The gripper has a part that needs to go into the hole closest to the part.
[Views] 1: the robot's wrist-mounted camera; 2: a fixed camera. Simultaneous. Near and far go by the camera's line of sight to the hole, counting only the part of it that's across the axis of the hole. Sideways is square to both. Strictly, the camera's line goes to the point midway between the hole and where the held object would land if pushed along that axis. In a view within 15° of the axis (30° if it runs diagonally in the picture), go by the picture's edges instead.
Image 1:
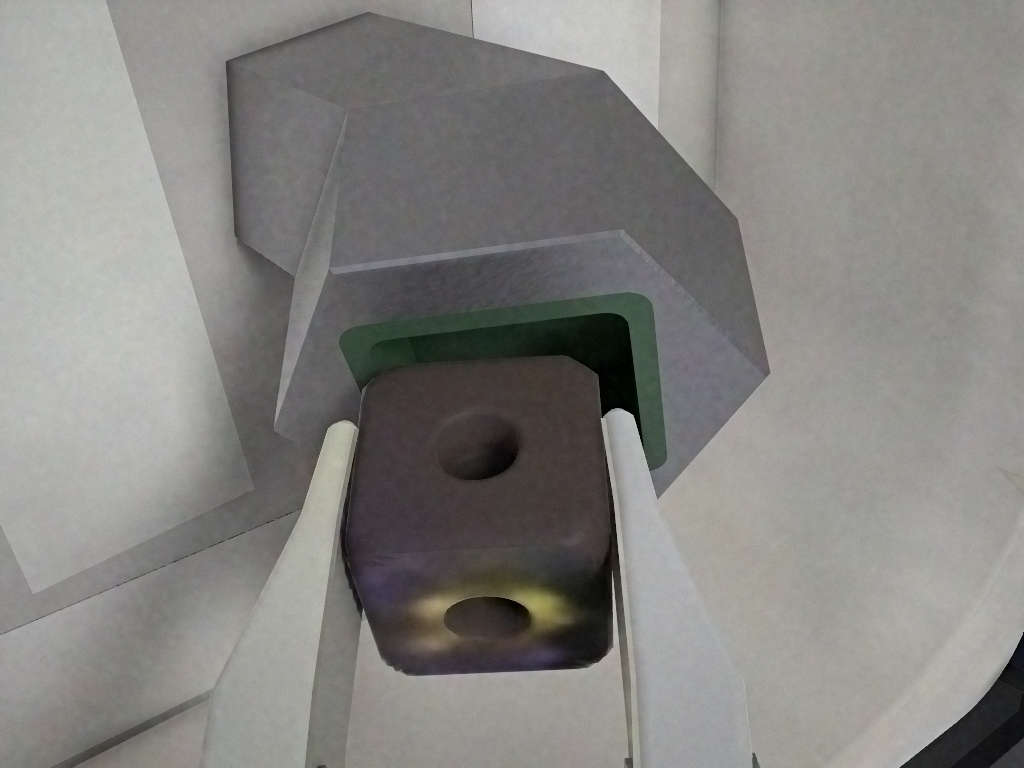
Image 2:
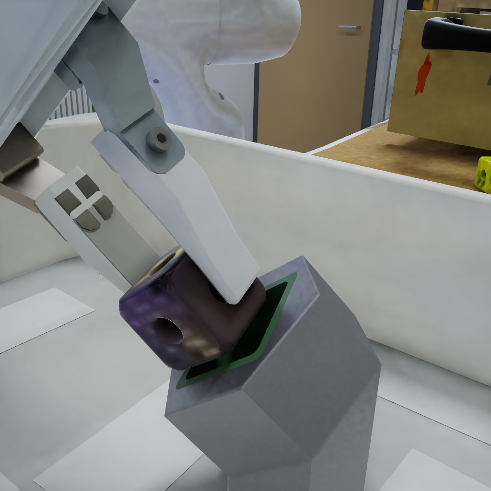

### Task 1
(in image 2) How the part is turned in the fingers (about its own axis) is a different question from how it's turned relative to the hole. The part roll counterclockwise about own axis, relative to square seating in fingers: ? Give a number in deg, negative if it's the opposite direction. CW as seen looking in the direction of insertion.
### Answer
1
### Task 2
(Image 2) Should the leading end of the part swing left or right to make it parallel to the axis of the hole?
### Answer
right
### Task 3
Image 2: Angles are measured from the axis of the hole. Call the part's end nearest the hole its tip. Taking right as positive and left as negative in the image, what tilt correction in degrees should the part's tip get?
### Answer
3°
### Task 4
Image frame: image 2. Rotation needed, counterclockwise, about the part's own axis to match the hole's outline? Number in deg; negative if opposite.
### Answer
5
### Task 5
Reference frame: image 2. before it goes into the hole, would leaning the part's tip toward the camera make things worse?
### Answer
yes
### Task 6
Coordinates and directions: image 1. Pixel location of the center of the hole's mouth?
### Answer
[515, 405]
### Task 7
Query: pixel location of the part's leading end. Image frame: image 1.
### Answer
[489, 426]
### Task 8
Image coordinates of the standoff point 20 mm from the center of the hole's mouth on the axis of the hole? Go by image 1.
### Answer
[518, 515]
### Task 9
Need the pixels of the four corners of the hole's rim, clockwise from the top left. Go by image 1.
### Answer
[364, 342], [626, 309], [645, 459], [423, 483]
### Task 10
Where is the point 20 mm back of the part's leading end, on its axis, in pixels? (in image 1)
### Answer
[488, 532]
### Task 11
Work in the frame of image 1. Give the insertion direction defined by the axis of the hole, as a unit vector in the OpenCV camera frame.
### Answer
[-0.02, -0.79, 0.62]
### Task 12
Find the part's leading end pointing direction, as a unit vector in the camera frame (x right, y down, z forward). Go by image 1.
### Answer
[-0.01, -0.74, 0.67]
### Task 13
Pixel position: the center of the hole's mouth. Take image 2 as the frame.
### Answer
[237, 329]
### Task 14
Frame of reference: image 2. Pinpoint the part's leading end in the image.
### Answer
[223, 334]
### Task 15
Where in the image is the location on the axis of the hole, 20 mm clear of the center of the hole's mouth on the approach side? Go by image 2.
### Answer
[200, 291]
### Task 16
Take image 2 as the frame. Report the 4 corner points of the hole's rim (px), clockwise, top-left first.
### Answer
[222, 311], [289, 279], [256, 352], [183, 381]
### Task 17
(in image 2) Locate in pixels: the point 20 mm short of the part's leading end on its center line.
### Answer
[188, 294]
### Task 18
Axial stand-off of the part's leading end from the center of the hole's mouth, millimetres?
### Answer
1.8 mm
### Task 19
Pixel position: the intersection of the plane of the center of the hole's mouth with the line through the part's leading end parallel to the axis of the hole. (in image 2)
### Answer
[226, 337]
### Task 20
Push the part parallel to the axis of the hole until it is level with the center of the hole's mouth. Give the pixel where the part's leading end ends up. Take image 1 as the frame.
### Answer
[489, 417]
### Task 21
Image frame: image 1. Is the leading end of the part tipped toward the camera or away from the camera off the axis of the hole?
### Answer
away
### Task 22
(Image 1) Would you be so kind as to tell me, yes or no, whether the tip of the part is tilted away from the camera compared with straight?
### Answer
Yes
